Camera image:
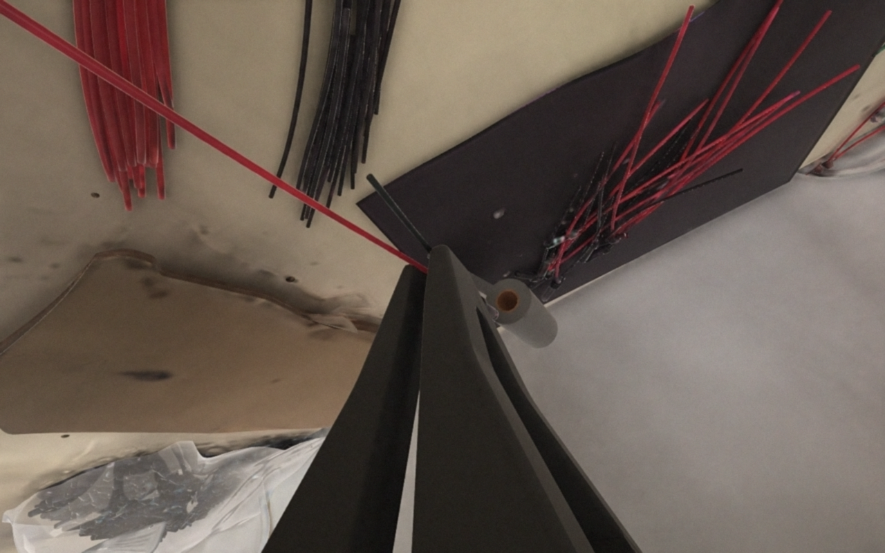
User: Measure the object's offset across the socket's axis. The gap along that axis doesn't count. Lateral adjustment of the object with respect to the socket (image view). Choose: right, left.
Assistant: Right
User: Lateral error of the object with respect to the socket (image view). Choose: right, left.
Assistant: Left
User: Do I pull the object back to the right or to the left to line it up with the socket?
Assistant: right
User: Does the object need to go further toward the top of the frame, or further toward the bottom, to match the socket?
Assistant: Further toward the top
